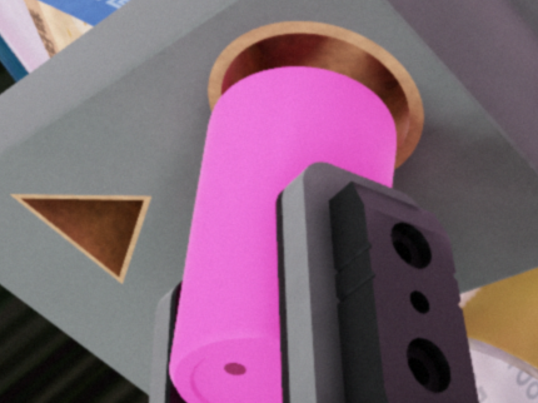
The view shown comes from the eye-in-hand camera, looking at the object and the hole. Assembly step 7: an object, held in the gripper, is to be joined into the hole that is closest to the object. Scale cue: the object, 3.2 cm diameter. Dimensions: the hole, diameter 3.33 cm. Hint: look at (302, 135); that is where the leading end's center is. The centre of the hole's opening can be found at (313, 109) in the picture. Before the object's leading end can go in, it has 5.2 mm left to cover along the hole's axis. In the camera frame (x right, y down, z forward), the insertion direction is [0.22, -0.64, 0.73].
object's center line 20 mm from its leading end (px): (291, 229)
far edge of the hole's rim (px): (294, 172)
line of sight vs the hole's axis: 43°
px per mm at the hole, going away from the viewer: 4.2
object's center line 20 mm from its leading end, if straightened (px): (275, 223)
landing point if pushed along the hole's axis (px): (308, 115)
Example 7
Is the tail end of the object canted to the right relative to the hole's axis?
yes
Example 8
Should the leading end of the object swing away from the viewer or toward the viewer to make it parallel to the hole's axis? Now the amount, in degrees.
1° away
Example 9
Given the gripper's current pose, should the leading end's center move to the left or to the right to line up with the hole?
right
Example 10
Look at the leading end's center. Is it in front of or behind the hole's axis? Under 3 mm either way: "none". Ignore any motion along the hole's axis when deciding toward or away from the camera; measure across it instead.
none
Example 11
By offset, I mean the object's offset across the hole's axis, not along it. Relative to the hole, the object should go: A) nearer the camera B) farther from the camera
A
